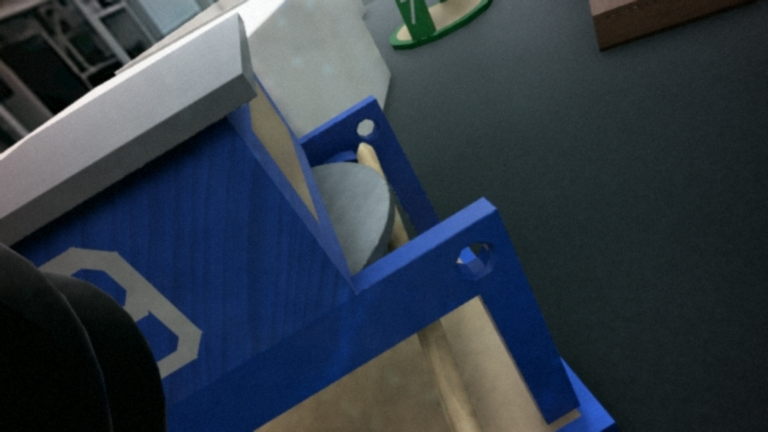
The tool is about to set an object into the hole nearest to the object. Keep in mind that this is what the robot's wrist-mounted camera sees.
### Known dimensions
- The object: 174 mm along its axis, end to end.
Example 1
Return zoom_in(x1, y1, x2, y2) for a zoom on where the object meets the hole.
zoom_in(300, 90, 400, 190)
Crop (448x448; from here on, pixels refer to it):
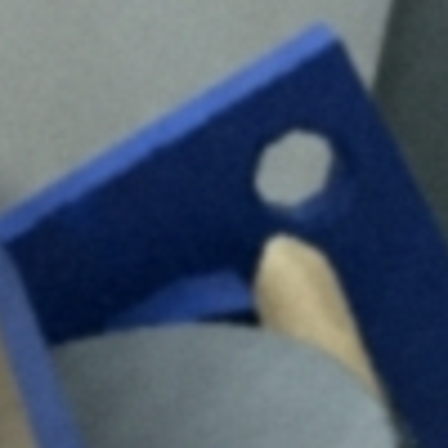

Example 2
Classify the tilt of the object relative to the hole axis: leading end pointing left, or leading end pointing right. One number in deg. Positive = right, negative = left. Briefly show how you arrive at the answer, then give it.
Leading end at [281, 248]
10 mm back along its center line: [303, 308]
If it were straight, that would be at [305, 282]
The difference has a component of 1.9 px left
At about 9.93 px/mm, that's 1.9 / 9.93 = 0.2 mm
Its rear end leans asin(0.2 / 10) = 1° that way, so its leading end points right
=> 1

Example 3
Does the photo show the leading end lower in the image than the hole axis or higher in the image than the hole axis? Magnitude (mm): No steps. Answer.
lower, 1.9 mm

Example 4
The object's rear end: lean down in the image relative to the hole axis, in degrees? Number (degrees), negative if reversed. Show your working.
Leading end at [281, 248]
10 mm back along its center line: [303, 308]
If it were straight, that would be at [305, 282]
The difference has a component of 27.9 px down in the image
At about 9.59 px/mm, that's 27.9 / 9.59 = 2.9 mm
Its rear end leans asin(2.9 / 10) = 17° that way, so its leading end points up in the image
=> 17
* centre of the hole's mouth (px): [302, 178]
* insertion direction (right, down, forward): [-0.28, -0.46, 0.85]
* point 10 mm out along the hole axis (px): [326, 207]
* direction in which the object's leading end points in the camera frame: [-0.25, -0.69, 0.68]
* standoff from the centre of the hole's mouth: 15.9 mm
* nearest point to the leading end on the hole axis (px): [340, 225]
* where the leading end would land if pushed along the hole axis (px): [246, 200]
